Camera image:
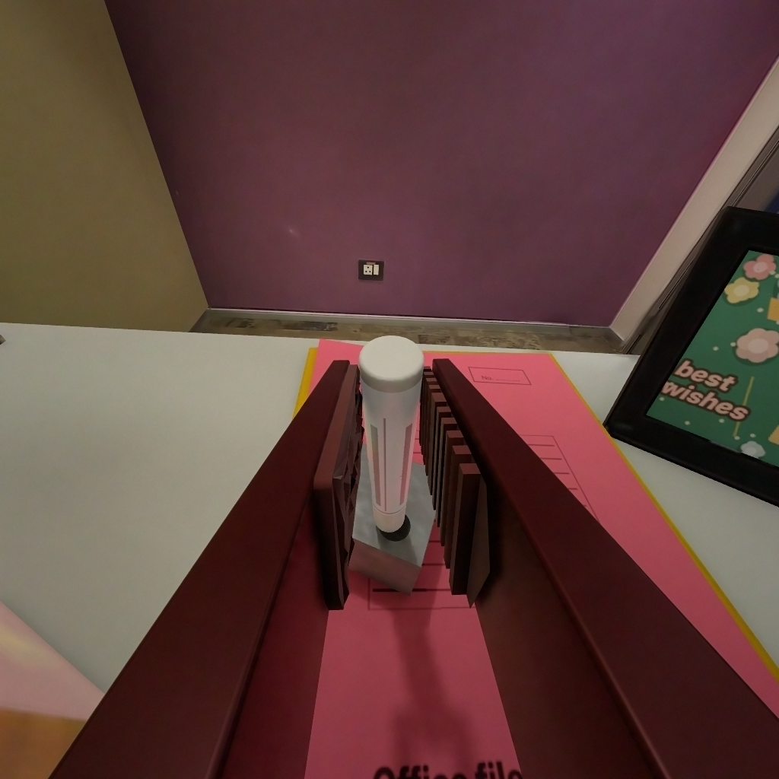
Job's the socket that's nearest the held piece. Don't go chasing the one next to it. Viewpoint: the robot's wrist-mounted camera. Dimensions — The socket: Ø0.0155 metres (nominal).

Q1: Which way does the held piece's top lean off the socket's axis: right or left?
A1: left
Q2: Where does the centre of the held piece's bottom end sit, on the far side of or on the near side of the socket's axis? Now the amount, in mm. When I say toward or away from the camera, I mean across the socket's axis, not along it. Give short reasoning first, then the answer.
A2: Lower end at [389, 516], socket at [394, 524]
Gap along the axis ≈ 4.5 mm
Pushed straight in, it lands at [388, 521]
Its miss has a component of 2.4 px to the far side
Scale that way ≈ 2.02 px/mm
Offset = 2.4 / 2.02 = 1.2 mm
Answer: far side, 1.2 mm
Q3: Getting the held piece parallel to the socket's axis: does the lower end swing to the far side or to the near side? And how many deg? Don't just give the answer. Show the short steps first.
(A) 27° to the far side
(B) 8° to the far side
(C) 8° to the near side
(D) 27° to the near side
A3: If it were straight, the held piece would be seen about 26° from end-on
It's seen about 18° from end-on
Its top leans 26 - 18 = 8° to the near side, so its lower end points to the far side
Answer: C
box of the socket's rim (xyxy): [378, 509, 410, 541]
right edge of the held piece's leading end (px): [404, 519]
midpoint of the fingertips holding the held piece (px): [391, 403]
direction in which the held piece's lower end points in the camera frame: [-0.01, 0.64, 0.77]
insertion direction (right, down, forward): [-0.08, 0.74, 0.67]
